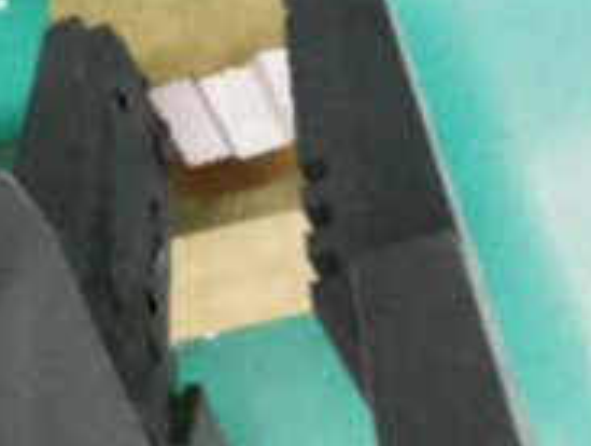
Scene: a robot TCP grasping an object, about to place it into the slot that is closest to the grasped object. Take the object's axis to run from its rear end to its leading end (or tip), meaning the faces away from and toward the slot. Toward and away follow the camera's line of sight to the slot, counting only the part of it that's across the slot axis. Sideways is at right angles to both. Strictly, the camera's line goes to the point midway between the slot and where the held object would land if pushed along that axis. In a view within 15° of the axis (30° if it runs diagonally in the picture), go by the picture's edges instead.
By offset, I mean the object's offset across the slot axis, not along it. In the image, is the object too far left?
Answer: No
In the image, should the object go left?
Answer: Yes
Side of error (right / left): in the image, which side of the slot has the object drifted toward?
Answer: Right
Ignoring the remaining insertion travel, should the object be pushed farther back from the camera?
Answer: Yes.
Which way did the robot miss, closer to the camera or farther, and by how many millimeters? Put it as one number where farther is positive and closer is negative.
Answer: -8.7 mm
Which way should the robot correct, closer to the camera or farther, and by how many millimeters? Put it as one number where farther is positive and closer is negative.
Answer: +8.7 mm
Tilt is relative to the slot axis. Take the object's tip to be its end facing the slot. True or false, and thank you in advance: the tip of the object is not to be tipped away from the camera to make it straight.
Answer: False
